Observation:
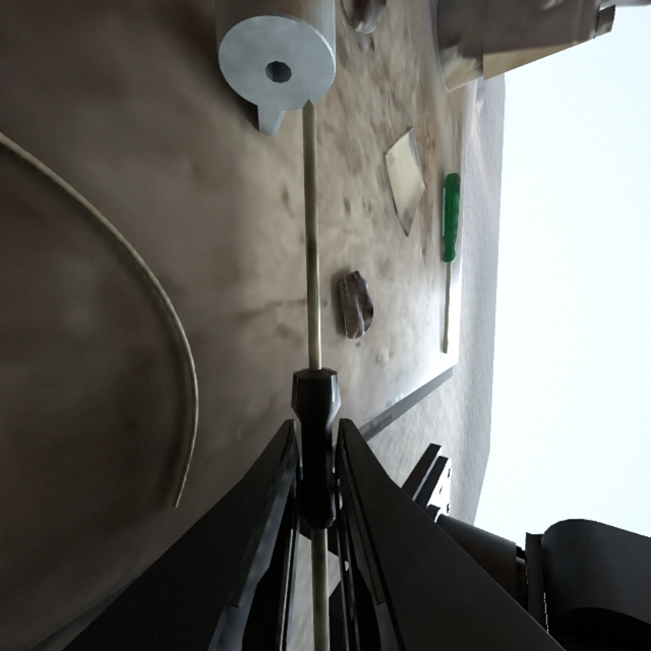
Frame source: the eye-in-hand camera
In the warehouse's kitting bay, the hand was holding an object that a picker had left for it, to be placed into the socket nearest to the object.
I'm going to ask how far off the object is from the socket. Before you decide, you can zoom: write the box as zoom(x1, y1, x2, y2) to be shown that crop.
zoom(230, 30, 400, 200)
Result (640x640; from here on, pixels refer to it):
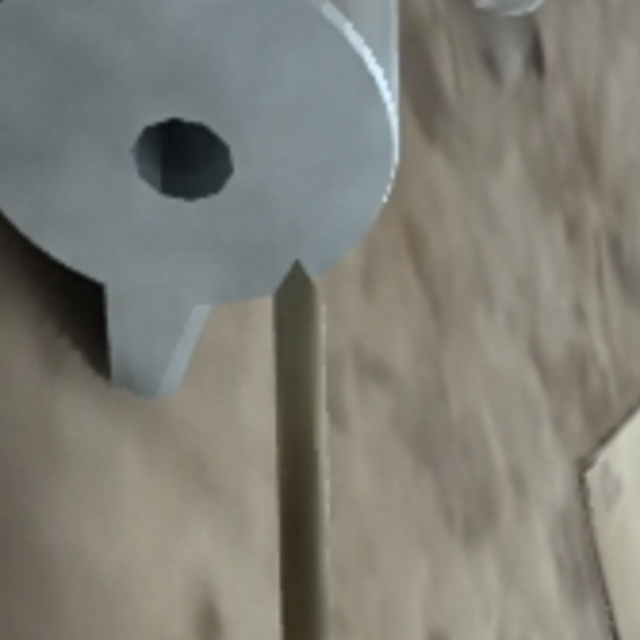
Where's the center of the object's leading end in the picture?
(297, 257)
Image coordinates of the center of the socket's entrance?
(183, 161)
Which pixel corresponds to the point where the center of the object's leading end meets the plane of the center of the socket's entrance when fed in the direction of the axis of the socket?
(295, 185)
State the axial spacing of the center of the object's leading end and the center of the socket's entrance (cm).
0.51
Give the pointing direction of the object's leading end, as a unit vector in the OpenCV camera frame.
[-0.02, -0.99, -0.11]
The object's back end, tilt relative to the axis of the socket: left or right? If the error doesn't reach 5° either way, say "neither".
neither
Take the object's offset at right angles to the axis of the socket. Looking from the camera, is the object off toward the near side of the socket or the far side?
Far side
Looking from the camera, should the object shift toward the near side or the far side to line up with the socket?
Near side
